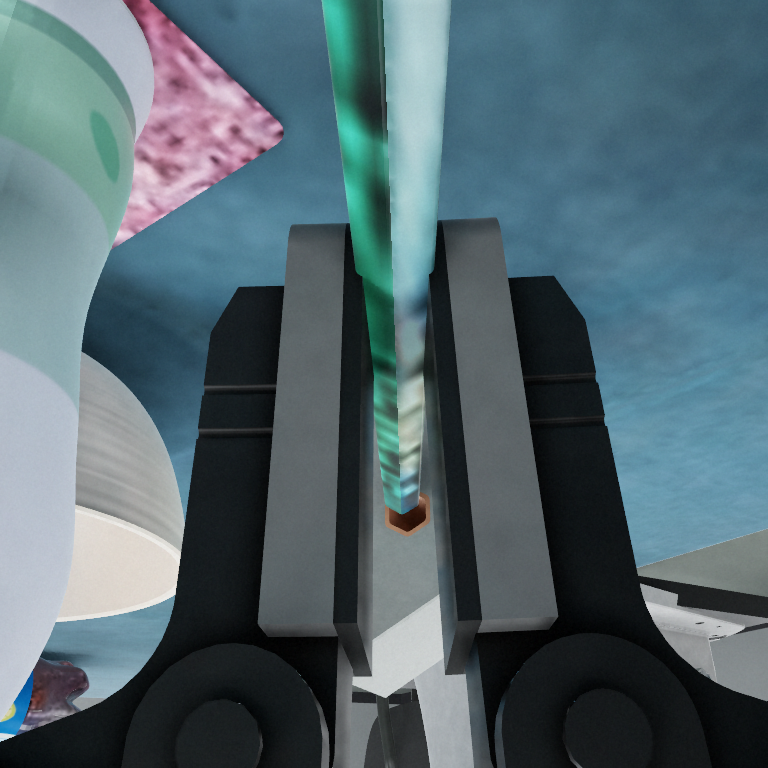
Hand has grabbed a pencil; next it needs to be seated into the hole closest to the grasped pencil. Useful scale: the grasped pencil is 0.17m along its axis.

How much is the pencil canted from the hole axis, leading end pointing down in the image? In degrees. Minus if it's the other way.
-7.3
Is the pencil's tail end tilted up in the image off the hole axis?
no
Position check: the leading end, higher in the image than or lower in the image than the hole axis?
higher
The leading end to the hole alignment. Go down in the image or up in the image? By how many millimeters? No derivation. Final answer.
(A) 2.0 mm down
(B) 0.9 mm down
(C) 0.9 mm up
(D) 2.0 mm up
A
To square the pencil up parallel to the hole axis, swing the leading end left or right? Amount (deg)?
14.6° right
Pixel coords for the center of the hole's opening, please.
(407, 511)
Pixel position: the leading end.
(401, 496)
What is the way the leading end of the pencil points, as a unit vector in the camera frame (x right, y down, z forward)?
[0.03, 0.37, 0.93]
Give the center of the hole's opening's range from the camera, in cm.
15.4 cm
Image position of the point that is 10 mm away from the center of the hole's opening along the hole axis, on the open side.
(393, 494)
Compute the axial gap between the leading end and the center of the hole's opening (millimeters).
3.4
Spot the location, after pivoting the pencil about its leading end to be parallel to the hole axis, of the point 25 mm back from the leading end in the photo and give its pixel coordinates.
(363, 447)
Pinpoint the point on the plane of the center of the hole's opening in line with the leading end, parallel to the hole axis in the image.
(406, 501)
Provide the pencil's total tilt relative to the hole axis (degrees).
16.4
